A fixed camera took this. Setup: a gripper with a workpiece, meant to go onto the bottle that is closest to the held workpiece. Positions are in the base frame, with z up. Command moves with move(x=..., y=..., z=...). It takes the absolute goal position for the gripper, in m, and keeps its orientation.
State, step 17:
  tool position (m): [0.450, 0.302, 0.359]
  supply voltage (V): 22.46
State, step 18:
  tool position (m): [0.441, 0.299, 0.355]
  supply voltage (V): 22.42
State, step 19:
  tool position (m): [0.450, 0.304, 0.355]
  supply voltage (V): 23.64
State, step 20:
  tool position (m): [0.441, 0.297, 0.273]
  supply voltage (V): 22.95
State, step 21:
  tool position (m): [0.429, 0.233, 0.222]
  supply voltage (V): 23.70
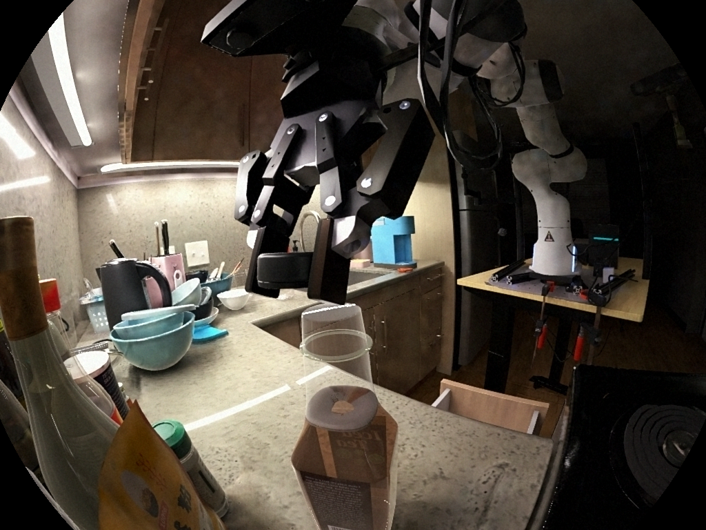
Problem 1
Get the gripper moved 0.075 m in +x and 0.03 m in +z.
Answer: move(x=0.504, y=0.233, z=0.252)

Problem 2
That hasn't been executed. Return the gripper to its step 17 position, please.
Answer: move(x=0.450, y=0.302, z=0.359)
